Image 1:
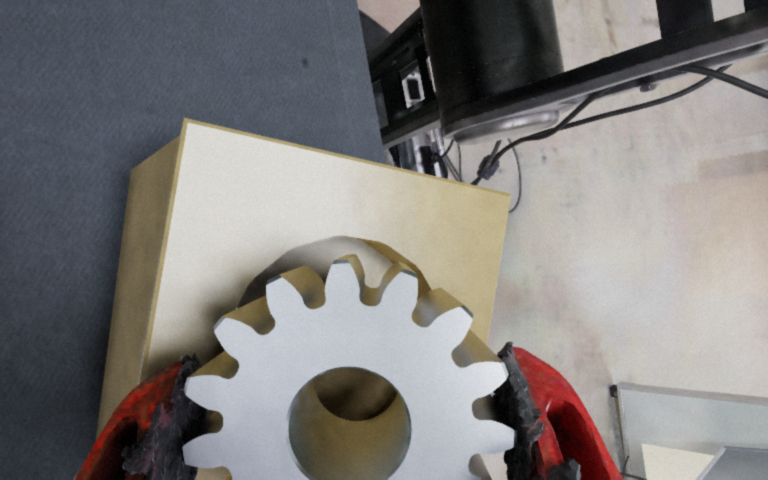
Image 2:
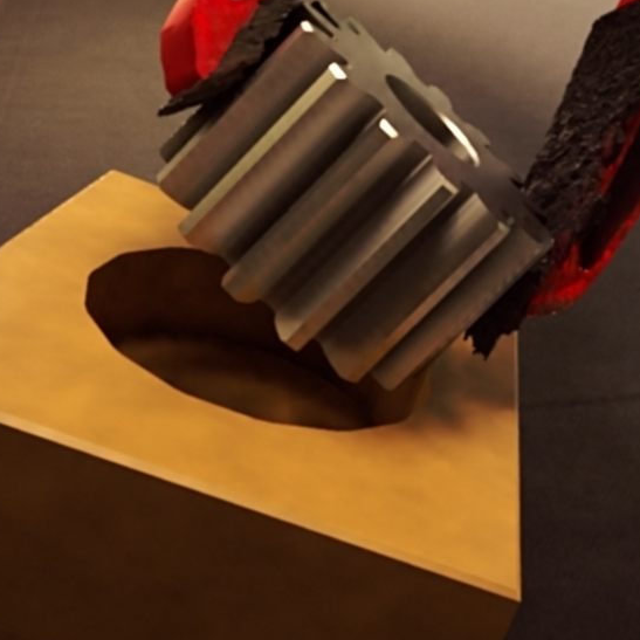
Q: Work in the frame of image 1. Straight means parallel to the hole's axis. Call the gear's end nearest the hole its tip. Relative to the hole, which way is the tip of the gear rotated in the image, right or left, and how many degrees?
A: Right, 22 degrees

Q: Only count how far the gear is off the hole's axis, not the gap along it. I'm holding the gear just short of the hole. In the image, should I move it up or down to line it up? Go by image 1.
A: up

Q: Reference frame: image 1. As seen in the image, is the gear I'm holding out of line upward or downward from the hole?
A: downward

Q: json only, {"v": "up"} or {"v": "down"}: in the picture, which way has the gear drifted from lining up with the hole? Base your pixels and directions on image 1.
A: {"v": "down"}

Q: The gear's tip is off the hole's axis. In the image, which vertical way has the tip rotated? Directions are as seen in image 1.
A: Down
